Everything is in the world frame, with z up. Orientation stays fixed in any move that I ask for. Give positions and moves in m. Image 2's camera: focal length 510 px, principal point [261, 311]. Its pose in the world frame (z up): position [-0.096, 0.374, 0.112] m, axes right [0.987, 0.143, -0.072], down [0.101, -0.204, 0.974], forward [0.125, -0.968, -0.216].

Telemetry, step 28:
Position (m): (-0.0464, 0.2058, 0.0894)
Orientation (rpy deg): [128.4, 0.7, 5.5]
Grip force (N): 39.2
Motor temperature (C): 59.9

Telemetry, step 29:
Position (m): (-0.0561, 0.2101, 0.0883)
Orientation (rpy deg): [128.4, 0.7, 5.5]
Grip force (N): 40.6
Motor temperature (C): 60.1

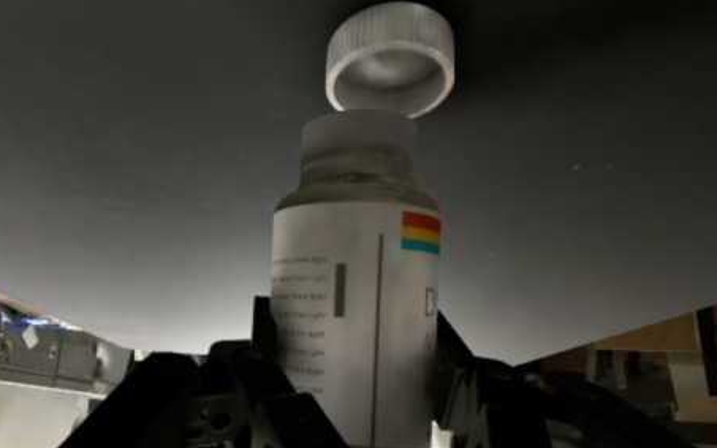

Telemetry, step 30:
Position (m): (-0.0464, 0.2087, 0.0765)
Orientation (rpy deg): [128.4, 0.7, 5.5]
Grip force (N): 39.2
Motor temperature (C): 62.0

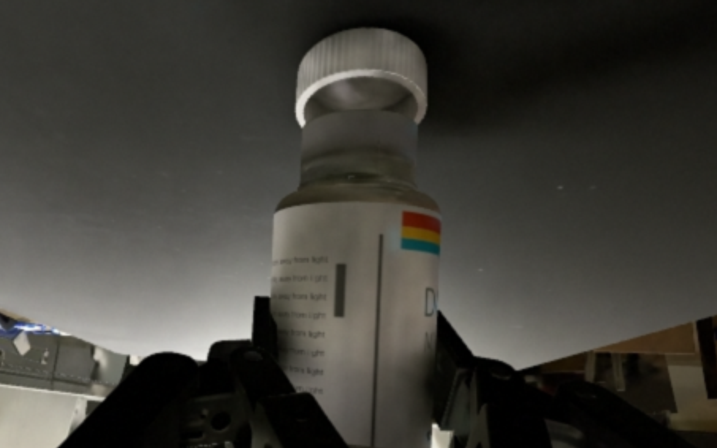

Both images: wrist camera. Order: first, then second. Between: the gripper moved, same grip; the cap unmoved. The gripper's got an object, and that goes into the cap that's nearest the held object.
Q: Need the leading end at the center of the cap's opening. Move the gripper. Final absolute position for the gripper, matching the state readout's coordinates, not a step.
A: (-0.0464, 0.2087, 0.0705)
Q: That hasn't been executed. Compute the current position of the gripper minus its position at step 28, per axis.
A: (0.0000, 0.0029, -0.0129)
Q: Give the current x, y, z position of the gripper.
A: (-0.0464, 0.2087, 0.0765)
